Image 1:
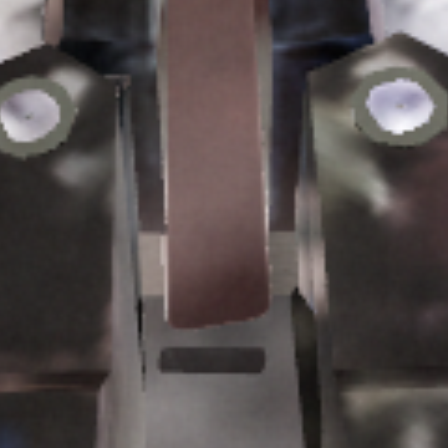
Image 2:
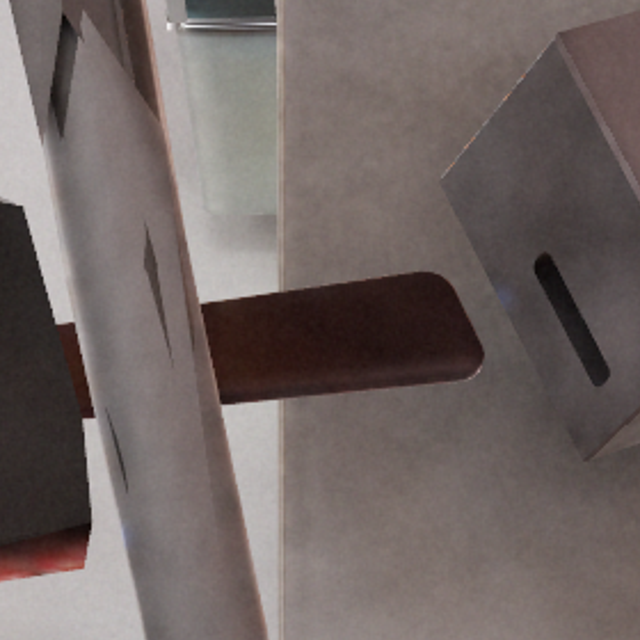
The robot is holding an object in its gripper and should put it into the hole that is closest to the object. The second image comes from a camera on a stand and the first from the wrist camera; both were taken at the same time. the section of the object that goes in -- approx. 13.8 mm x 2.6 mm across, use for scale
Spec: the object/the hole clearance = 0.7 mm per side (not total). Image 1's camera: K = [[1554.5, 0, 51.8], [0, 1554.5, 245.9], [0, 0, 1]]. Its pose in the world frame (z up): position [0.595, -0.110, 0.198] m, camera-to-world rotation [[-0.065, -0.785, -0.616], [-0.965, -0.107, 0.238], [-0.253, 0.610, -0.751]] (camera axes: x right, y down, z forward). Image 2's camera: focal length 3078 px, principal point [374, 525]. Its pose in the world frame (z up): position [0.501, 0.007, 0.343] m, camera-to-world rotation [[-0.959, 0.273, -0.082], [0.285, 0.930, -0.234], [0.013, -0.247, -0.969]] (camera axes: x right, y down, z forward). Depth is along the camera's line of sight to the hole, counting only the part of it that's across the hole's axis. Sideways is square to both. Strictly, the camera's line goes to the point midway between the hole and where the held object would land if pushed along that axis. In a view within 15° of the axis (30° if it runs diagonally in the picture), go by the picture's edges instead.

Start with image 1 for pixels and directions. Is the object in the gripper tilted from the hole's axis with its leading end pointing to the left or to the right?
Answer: left
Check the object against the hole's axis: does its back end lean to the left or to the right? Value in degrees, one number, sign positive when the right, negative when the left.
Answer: 11
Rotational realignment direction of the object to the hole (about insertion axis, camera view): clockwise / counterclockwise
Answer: clockwise
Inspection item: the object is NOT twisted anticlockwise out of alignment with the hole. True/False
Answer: False
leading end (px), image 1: [218, 319]
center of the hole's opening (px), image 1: [211, 360]
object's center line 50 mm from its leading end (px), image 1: [209, 84]
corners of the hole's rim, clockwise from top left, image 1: [160, 347], [266, 347], [264, 374], [156, 372]
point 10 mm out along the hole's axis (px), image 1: [194, 327]
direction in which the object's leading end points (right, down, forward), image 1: [0.11, 0.53, 0.84]
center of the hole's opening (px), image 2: [571, 319]
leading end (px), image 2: [467, 322]
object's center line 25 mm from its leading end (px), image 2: [239, 350]
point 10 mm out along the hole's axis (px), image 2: [493, 345]
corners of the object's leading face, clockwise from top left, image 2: [448, 267], [494, 361], [487, 377], [441, 284]
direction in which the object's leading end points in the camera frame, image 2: [0.91, -0.14, 0.39]
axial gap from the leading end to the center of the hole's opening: 11.1 mm
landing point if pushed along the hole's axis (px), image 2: [554, 294]
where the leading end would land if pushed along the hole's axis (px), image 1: [235, 356]
